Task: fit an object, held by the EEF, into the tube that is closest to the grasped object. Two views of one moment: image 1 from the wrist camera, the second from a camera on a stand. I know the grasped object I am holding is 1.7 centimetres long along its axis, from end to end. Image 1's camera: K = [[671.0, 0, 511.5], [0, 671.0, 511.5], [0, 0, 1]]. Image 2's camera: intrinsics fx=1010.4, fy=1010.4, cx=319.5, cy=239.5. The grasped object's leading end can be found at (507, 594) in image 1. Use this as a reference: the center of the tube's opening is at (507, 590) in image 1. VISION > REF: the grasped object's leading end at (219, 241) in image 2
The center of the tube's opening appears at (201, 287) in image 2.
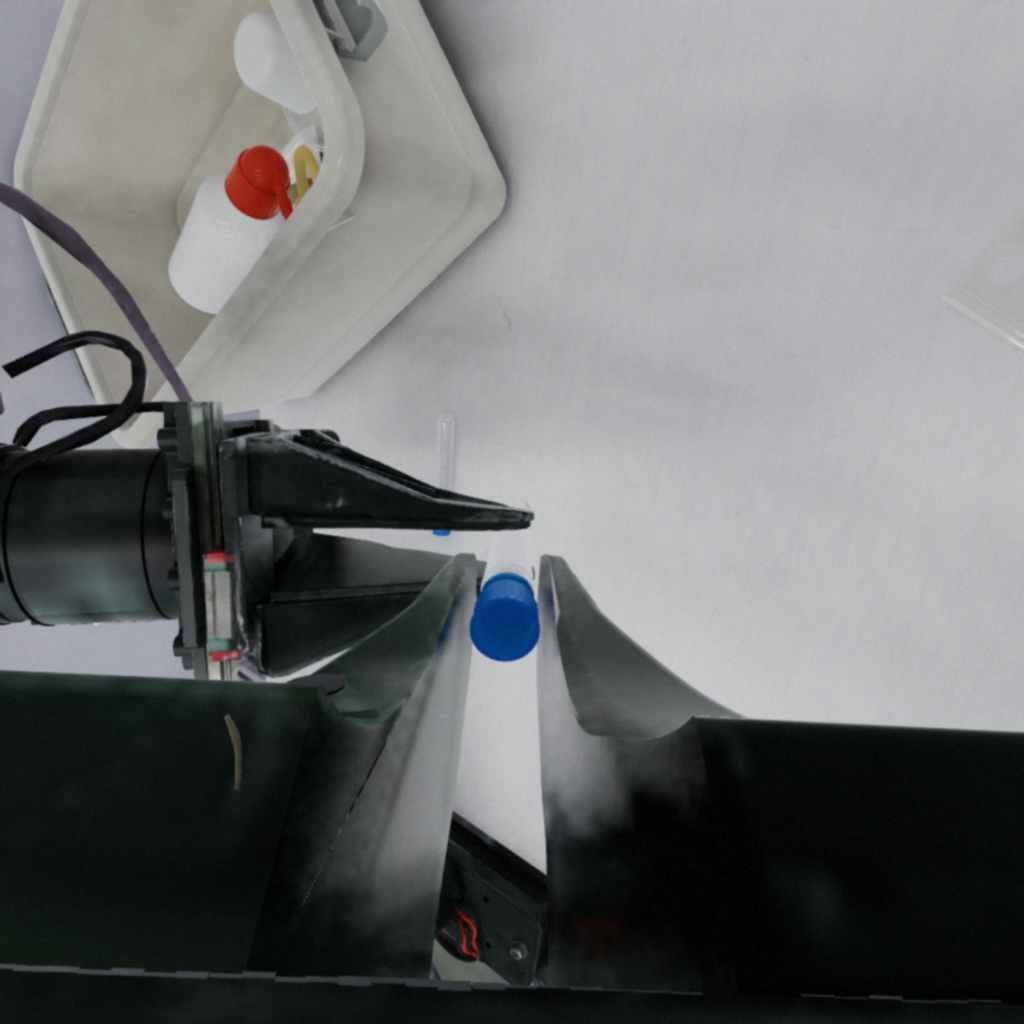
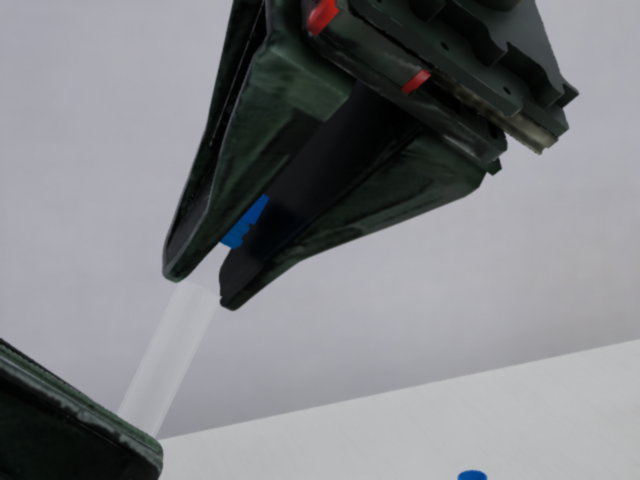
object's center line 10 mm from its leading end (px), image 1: (505, 614)
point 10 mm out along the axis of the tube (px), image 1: (506, 602)
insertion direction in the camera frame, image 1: [0.01, -0.14, 0.99]
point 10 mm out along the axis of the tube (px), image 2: (217, 253)
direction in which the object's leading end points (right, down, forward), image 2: [-0.47, 0.88, 0.01]
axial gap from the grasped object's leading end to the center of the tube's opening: 13 mm
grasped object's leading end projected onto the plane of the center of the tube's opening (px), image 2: (198, 286)
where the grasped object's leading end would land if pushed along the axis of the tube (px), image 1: (508, 579)
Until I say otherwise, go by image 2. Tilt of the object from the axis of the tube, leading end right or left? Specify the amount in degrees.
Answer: 3 degrees left
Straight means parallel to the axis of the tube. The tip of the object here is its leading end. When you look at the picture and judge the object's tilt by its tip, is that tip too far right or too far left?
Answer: The tip is too far left.
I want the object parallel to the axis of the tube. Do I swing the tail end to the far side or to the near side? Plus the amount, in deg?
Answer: 7 degrees to the far side
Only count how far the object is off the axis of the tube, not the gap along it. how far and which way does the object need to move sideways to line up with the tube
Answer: 1 mm right
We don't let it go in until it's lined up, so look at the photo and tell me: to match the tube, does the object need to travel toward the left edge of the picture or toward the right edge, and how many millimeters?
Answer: Toward the right edge, 1 mm
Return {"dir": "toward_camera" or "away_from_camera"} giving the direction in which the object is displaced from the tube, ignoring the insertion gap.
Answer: {"dir": "away_from_camera"}
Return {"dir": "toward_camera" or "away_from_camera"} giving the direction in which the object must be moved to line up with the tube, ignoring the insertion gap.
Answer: {"dir": "toward_camera"}
